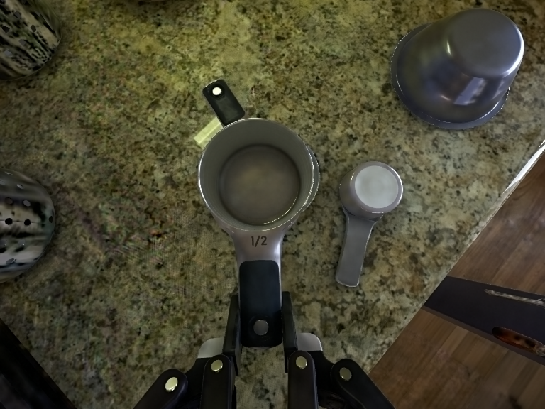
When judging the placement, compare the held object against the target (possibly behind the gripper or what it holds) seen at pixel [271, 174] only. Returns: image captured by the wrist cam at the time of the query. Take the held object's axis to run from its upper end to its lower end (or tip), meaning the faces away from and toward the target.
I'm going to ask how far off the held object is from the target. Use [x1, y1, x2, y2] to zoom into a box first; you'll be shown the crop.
[140, 90, 360, 310]
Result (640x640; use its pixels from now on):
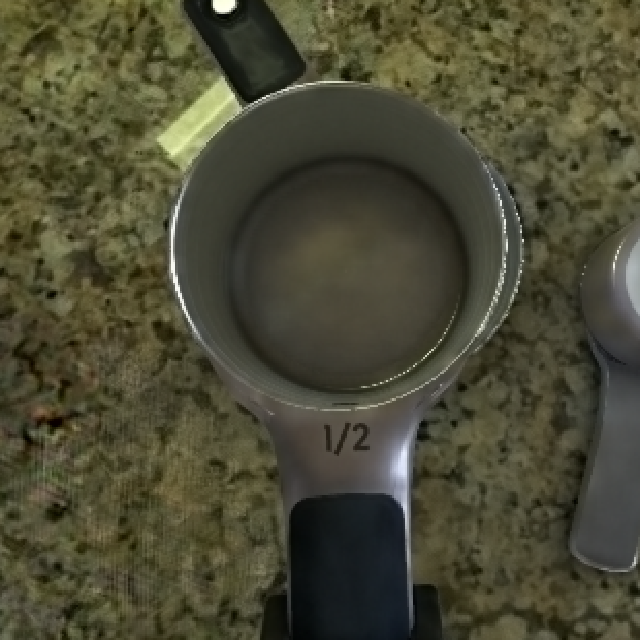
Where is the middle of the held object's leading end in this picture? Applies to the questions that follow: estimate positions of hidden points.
(346, 273)
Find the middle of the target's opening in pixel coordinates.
(382, 246)
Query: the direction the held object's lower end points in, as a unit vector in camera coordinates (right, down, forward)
[0.00, 0.10, 1.00]
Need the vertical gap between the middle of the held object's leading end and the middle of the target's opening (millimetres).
25.4
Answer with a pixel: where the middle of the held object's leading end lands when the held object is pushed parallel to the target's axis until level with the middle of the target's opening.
(351, 292)
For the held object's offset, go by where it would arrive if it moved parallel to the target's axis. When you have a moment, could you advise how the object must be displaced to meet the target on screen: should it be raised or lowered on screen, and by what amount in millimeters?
Raised, 14.5 mm
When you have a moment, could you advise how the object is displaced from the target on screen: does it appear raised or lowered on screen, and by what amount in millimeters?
Lowered, 14.5 mm
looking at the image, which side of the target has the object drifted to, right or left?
left
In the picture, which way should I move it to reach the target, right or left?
right
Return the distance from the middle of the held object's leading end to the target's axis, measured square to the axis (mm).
17.4
